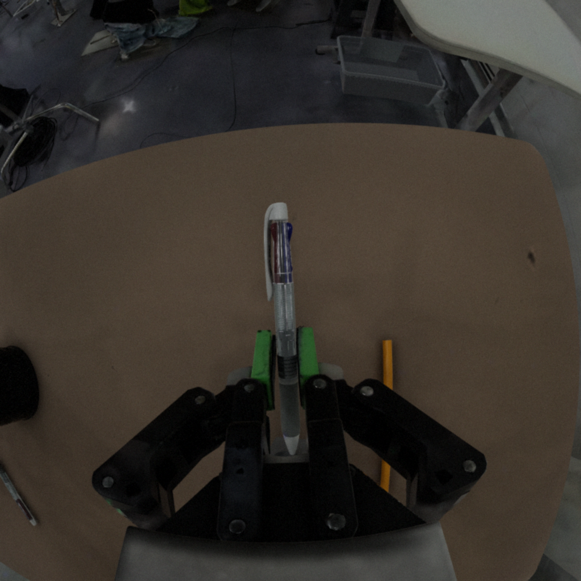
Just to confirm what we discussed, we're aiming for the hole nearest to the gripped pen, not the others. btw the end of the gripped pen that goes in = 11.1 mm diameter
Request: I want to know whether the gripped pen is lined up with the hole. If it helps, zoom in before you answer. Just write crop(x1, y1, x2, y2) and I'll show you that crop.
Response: crop(230, 410, 330, 510)
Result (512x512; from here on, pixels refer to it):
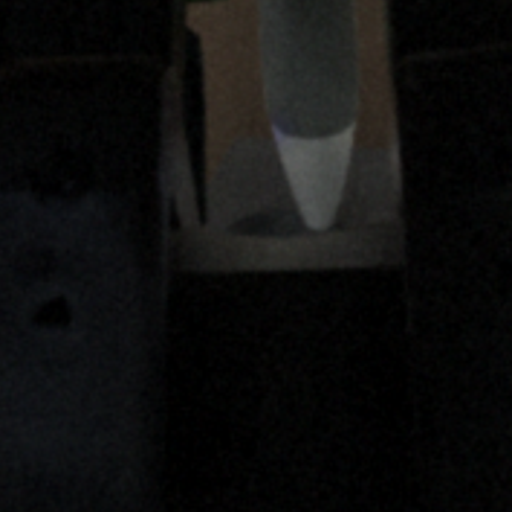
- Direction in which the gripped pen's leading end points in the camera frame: [0.05, 0.99, 0.12]
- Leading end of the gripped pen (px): (319, 222)

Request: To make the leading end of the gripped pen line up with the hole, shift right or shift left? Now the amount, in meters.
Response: 0.005 m left

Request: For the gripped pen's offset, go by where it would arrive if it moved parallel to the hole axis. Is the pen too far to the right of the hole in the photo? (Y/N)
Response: Y
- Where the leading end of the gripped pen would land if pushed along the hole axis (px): (319, 224)
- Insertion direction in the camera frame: [0.05, 0.99, 0.10]

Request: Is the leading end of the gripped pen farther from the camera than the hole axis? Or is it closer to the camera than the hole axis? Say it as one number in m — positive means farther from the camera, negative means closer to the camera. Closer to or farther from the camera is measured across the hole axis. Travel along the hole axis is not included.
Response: 0.004

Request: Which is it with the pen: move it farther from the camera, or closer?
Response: Move it closer to the camera, 4 mm.
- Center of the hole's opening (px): (281, 248)
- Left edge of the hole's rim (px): (212, 251)
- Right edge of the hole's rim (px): (349, 243)
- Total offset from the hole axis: 0.006 m
